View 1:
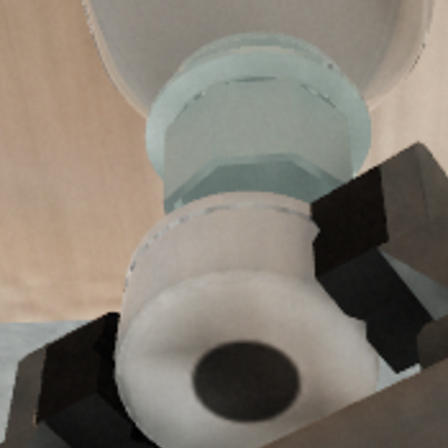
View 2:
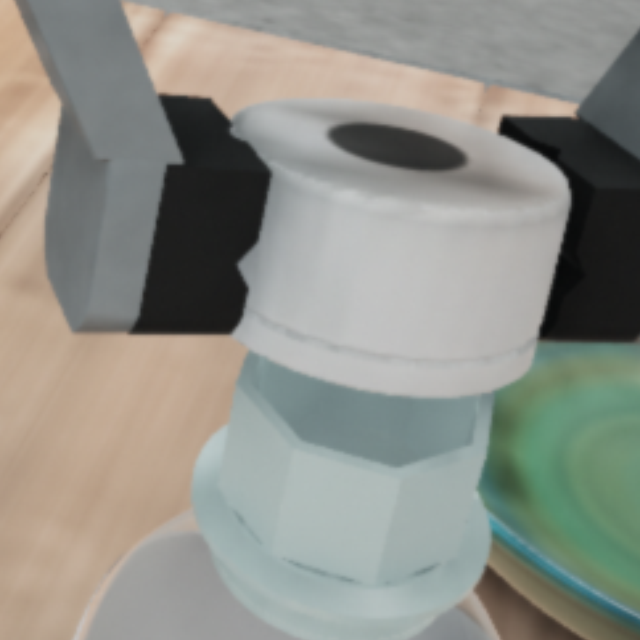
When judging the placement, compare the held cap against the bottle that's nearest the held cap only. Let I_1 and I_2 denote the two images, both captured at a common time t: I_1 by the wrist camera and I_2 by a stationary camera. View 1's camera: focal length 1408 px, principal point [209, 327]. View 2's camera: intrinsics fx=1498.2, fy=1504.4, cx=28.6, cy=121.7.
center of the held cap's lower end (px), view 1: [249, 292]
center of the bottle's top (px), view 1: [261, 223]
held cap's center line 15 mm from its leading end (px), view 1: [246, 369]
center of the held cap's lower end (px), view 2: [361, 318]
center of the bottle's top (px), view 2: [366, 386]
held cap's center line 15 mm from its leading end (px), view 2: [391, 170]
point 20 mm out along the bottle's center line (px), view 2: [405, 217]
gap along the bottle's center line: 10 mm
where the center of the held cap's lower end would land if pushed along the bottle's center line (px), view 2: [344, 396]
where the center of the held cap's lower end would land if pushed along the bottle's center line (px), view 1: [248, 237]
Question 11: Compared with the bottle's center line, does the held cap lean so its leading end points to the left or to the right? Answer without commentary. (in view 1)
right
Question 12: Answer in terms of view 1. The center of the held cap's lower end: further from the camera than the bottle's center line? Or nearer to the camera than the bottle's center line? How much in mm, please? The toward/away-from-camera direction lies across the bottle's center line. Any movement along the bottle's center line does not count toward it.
further, 3 mm
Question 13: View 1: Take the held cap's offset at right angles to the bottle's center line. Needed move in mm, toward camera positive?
3 mm
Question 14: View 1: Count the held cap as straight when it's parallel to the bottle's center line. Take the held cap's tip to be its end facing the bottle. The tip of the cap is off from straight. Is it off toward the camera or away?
away
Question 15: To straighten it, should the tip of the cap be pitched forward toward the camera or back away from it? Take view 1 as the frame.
The tip should be pitched forward toward the camera.
